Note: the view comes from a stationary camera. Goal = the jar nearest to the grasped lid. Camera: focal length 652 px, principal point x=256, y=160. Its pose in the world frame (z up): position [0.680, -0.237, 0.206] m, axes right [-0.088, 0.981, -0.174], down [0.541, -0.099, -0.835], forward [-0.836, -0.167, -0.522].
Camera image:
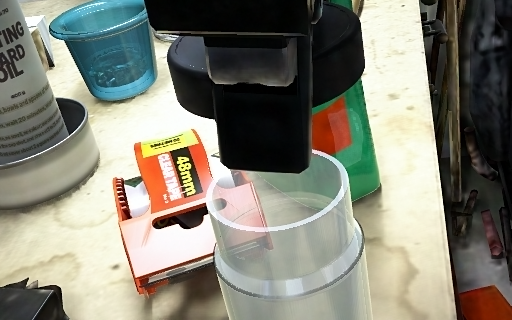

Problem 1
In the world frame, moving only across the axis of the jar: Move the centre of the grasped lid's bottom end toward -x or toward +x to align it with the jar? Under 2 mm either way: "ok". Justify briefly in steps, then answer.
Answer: Move to the right ≈ -3.7 mm, along [-0.16, 0.99, 0.00]
Move further from the camera ≈ -6.5 mm, along [-0.99, -0.16, 0.00]
x: -3.7 × -0.16 + -6.5 × -0.99 = 7.0 mm
Final answer: +x
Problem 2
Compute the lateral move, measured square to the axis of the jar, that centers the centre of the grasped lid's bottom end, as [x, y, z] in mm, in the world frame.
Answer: [7.0, -2.7, 0.0]
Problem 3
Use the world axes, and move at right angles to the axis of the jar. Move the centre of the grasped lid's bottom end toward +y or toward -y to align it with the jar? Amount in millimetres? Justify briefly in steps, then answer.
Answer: Move to the right ≈ -3.7 mm, along [-0.16, 0.99, 0.00]
Move further from the camera ≈ -6.5 mm, along [-0.99, -0.16, 0.00]
y: -3.7 × 0.99 + -6.5 × -0.16 = -2.6 mm
Final answer: -y, 2.6 mm
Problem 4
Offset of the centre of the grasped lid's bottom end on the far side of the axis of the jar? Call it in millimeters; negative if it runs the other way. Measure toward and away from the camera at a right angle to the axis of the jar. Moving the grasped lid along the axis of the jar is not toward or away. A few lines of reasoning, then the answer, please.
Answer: Leading end at x=269, y=75, jar at x=276, y=185
Gap along the axis ≈ 30.9 mm
Pushed straight on, it lands at x=286, y=171
Its miss has a component of 12.5 px further from the camera
Scale that way ≈ 1.92 px/mm
Offset = 12.5 / 1.92 = 6.5 mm
Final answer: 6.5
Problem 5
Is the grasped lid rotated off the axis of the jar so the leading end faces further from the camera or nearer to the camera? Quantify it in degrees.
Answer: Nearer, 1°
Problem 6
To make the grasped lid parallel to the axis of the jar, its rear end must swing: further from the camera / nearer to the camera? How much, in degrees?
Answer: Nearer, 1°
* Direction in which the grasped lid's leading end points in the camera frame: [0.18, 0.84, 0.51]
